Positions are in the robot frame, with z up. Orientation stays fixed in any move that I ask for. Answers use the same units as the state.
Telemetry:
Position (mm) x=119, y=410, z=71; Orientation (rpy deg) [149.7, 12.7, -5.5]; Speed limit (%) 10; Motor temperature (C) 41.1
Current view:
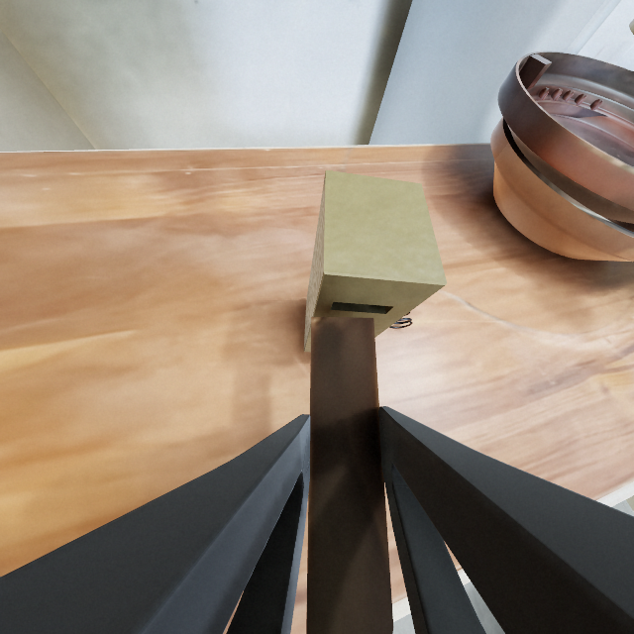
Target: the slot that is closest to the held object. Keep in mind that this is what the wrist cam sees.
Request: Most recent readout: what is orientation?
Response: [149.7, 12.7, -5.5]
